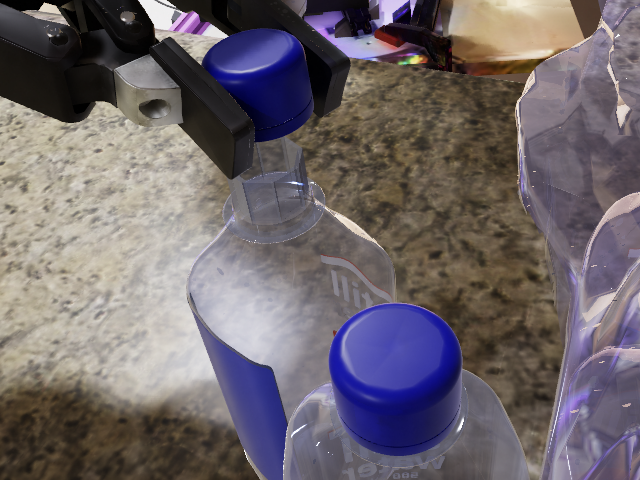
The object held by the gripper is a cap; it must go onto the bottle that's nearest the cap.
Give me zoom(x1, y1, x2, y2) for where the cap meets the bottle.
zoom(140, 10, 370, 240)
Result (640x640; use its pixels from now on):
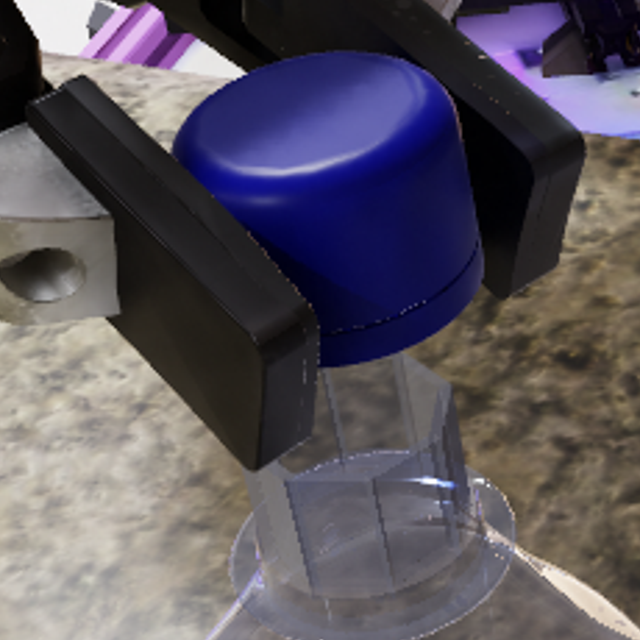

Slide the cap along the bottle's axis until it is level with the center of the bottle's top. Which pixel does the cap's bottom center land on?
(365, 373)

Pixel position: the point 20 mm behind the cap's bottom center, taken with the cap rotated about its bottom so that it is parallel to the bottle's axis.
(312, 116)

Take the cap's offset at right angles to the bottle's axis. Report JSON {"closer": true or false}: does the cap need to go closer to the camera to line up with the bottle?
{"closer": true}

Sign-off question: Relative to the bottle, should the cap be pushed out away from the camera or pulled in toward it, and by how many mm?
In toward the camera, 6.3 mm

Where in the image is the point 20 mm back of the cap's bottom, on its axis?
(306, 116)

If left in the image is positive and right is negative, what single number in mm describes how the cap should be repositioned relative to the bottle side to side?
+3.2 mm

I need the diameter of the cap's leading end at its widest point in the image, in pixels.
278 px

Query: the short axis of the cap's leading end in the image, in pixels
151 px

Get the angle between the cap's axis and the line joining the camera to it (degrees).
57.7°

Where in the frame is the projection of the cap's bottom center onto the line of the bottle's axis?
(324, 326)

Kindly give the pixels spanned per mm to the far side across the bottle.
5.7

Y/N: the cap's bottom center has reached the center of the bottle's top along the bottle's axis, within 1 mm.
No

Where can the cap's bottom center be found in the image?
(347, 286)

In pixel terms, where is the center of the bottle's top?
(343, 414)

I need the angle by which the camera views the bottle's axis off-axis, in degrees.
53.3°

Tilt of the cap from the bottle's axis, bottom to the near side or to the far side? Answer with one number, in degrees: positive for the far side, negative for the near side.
-0.9

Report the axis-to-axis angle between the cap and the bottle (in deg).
1.7°
